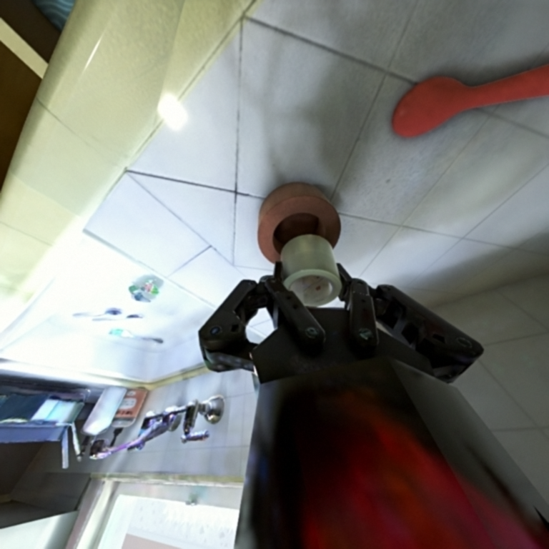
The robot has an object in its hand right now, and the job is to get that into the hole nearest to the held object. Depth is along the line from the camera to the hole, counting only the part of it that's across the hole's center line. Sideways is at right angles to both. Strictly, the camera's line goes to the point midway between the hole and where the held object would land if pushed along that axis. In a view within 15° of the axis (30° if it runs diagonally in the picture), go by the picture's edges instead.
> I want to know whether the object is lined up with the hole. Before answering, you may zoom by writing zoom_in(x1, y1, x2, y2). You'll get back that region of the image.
zoom_in(260, 180, 380, 300)
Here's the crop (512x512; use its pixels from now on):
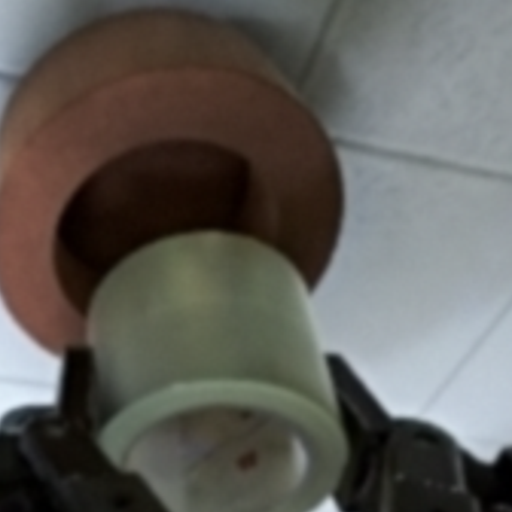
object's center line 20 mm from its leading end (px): (202, 379)
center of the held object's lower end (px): (195, 325)
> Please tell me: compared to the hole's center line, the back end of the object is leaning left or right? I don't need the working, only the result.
left
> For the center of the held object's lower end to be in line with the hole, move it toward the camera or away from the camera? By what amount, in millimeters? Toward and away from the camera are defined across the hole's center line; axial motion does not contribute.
toward, 18.3 mm
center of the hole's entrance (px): (164, 250)
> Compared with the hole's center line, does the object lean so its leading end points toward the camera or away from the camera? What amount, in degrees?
0 degrees
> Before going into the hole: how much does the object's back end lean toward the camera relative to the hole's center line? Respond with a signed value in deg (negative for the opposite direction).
0
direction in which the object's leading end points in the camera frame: [0.05, -0.73, 0.68]
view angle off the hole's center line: 34 degrees
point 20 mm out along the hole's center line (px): (178, 296)
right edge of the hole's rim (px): (278, 211)
